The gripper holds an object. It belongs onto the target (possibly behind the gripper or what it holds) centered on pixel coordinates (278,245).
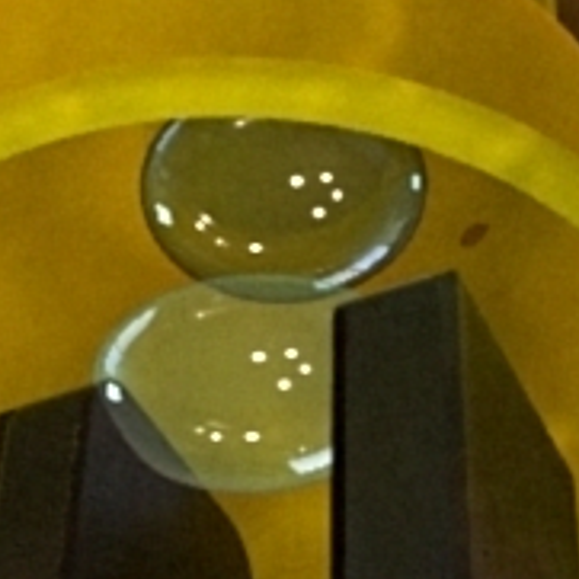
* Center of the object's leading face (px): (253,347)
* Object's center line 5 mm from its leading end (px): (256,414)
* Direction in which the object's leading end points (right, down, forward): [-0.01, -0.82, 0.58]
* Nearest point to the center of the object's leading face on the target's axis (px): (269,395)
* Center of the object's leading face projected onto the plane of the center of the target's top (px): (264,197)

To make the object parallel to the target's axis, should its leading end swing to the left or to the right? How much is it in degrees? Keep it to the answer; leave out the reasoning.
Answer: Right, 5°

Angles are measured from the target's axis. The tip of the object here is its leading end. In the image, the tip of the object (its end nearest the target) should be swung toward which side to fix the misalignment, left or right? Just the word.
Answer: right

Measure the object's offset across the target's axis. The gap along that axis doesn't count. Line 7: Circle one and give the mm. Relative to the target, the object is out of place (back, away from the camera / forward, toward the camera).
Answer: Forward, toward the camera, 4 mm

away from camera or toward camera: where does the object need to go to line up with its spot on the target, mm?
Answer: away from camera, 4 mm

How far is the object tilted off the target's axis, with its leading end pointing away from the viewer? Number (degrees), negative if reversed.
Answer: -11

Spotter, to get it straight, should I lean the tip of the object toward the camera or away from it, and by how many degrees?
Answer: Away from the camera, 11°
